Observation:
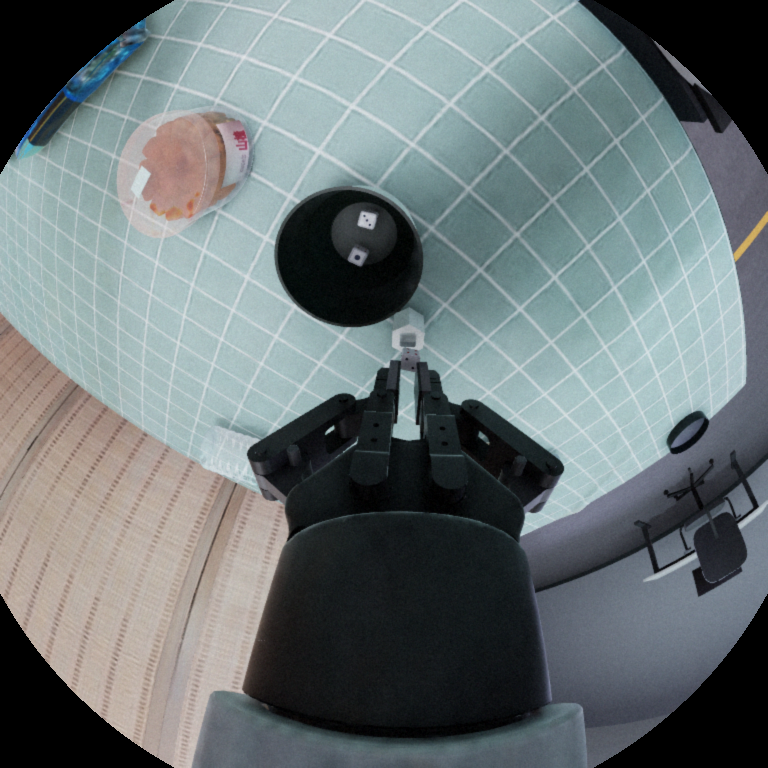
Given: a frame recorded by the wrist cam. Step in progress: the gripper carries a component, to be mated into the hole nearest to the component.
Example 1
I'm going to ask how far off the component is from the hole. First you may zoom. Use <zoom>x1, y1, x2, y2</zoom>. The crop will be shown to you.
<zoom>360, 300, 460, 400</zoom>
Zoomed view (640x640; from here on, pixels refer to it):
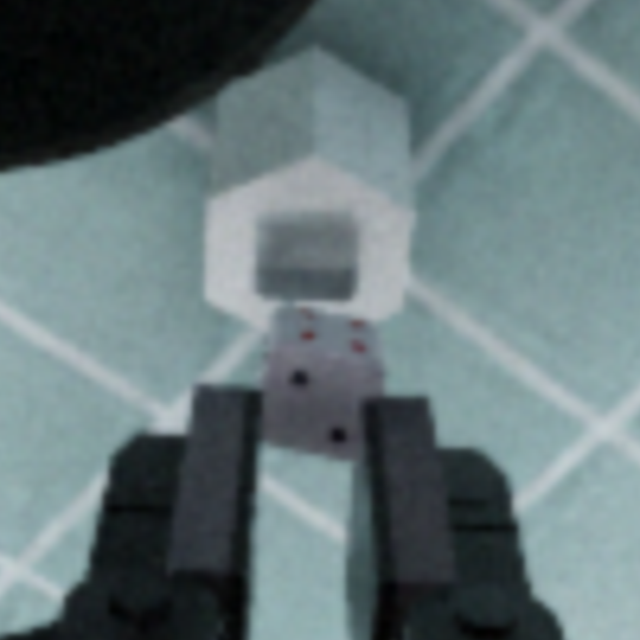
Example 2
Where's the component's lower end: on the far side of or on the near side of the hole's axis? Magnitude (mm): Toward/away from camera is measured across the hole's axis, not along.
Near side, 6.3 mm
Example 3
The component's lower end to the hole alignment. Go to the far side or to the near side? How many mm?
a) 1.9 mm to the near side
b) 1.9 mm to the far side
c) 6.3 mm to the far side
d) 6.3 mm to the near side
c
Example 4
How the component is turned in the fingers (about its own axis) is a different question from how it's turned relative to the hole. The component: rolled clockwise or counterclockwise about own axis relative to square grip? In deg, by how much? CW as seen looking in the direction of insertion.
Clockwise, 10.8°
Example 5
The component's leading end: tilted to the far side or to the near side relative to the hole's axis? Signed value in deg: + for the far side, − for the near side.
9.5
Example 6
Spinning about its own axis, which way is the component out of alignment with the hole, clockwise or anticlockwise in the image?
It's out clockwise.
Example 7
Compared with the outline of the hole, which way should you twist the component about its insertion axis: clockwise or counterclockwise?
Twist it counterclockwise.
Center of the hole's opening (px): [306, 256]
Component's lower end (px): [318, 356]
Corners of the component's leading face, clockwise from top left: [275, 293], [387, 318], [358, 417], [250, 393]
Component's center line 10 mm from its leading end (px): [318, 401]
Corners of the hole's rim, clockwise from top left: [256, 207], [364, 214], [356, 304], [251, 298]
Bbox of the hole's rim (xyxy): [251, 207, 364, 304]
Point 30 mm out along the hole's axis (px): [303, 414]
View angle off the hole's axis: 32.0°
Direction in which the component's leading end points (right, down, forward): [0.07, -0.51, 0.86]
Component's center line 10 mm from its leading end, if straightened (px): [317, 416]
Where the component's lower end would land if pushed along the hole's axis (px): [319, 209]
